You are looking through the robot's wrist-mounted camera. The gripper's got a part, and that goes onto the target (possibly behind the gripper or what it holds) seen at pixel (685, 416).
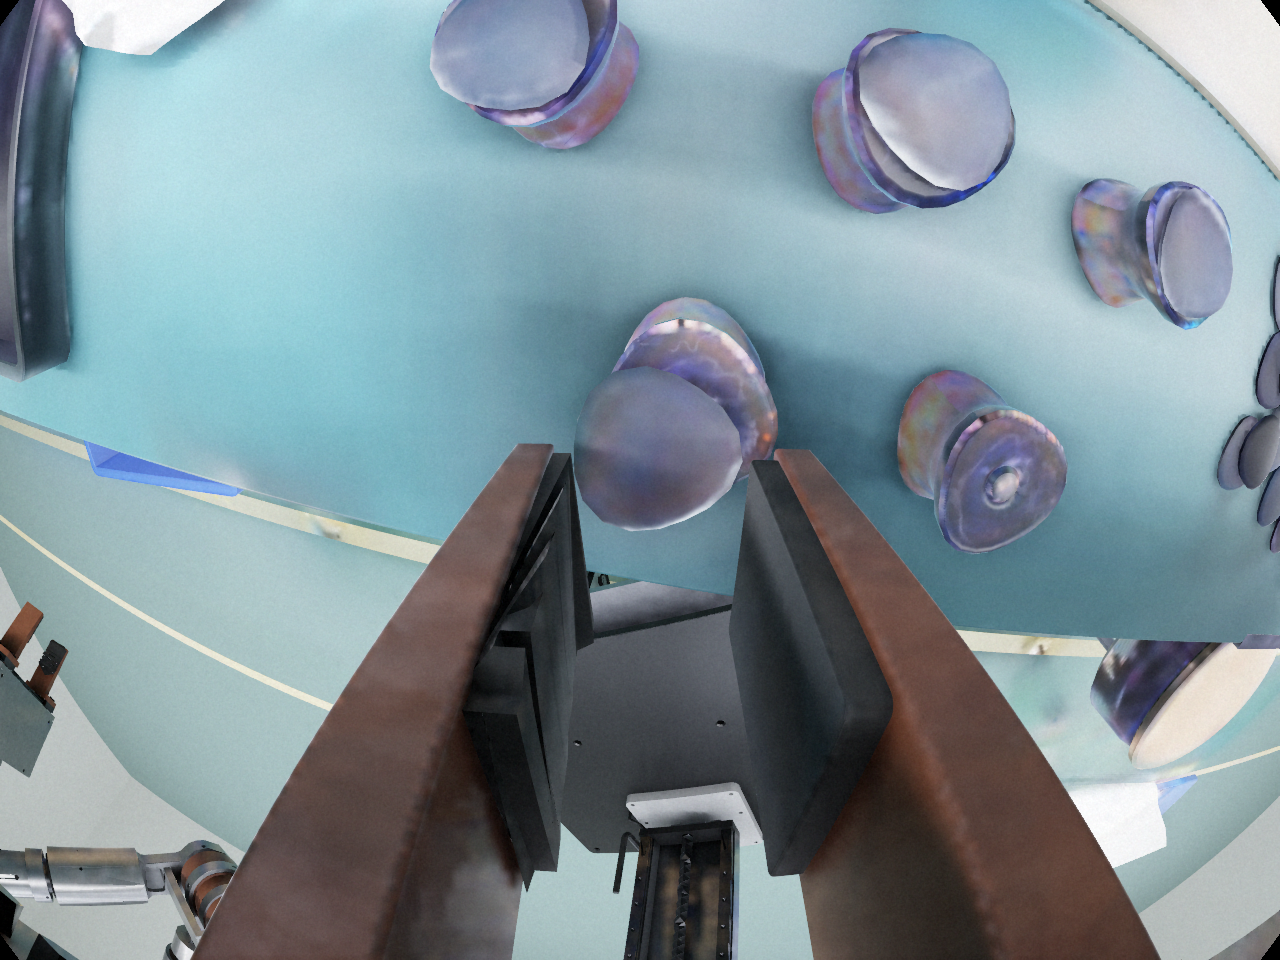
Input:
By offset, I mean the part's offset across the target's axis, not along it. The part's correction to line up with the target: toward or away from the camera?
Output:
Toward

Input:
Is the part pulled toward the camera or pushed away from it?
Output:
pushed

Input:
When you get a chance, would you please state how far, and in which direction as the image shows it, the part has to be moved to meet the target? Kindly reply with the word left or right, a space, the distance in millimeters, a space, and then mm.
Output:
right 3 mm

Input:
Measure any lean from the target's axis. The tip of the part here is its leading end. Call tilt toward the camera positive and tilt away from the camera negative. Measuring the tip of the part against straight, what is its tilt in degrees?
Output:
-8°

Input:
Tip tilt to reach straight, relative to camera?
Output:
8° toward the camera.

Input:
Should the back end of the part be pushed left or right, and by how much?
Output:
Left, 5°

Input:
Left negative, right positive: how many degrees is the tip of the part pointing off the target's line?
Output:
-5°
